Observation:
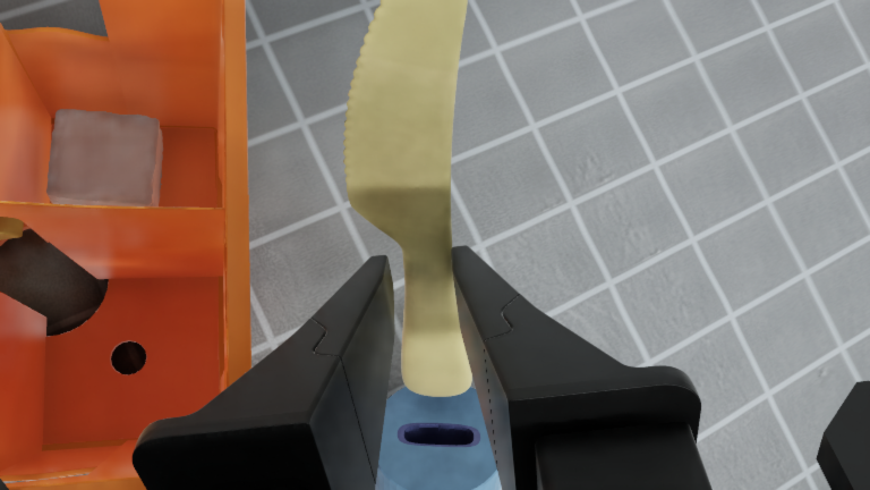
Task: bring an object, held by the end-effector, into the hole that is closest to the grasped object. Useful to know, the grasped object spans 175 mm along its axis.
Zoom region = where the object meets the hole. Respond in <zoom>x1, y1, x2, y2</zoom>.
<zoom>270, 180, 580, 490</zoom>
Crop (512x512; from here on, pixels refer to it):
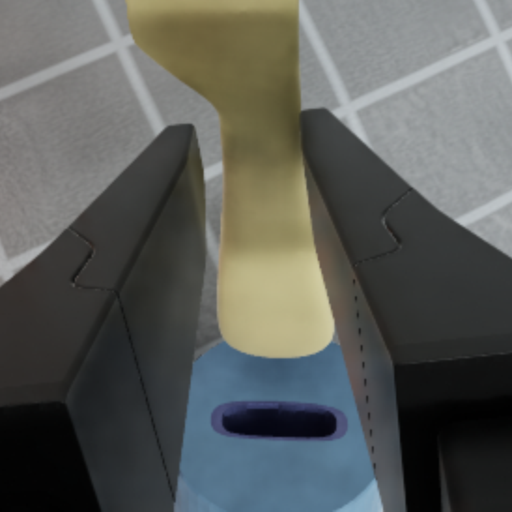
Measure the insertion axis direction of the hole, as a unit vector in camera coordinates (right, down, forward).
[-0.01, 0.72, 0.69]
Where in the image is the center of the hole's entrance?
(279, 420)
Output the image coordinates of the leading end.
(279, 351)
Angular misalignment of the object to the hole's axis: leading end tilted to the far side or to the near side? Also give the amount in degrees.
Far side, 15°
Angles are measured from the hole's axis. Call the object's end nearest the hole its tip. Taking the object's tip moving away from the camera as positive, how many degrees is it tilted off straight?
15°
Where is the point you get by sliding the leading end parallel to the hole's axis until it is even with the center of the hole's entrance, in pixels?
(278, 390)
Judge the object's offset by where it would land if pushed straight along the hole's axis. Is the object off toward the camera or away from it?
away
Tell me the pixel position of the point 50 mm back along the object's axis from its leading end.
(267, 241)
